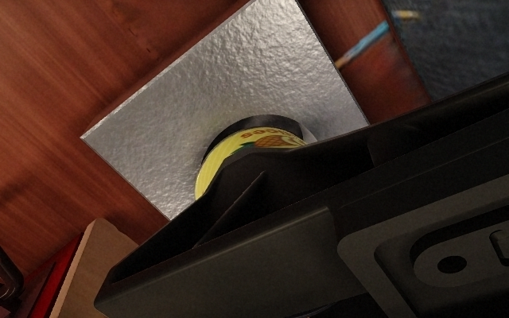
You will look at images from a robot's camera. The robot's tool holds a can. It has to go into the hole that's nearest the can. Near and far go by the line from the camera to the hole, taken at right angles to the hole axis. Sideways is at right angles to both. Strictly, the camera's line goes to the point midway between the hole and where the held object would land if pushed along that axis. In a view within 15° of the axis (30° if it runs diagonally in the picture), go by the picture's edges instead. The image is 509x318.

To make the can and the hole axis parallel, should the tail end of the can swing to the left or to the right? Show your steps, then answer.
Leading end at (259, 188)
10 mm back along its center line: (265, 196)
If it were straight, that would be at (263, 198)
The difference has a component of 2.3 px to the right
At about 2.12 px/mm, that's 2.3 / 2.12 = 1.1 mm
Its tail end leans asin(1.1 / 10) = 6° that way, so its leading end points to the left
So: left

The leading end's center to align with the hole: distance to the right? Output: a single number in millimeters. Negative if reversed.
4.9

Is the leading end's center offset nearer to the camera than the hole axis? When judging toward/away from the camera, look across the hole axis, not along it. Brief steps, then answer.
Leading end at (259, 188), hole at (263, 175)
Gap along the axis ≈ 8.2 mm
Pushed straight in, it lands at (256, 181)
Its miss has a component of 1.9 px further from the camera
Scale that way ≈ 1.69 px/mm
Offset = 1.9 / 1.69 = 1.1 mm
So: no
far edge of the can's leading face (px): (282, 235)
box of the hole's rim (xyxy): [199, 114, 323, 229]
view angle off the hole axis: 29°
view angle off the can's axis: 29°
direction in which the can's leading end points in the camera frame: [-0.28, -0.32, 0.91]
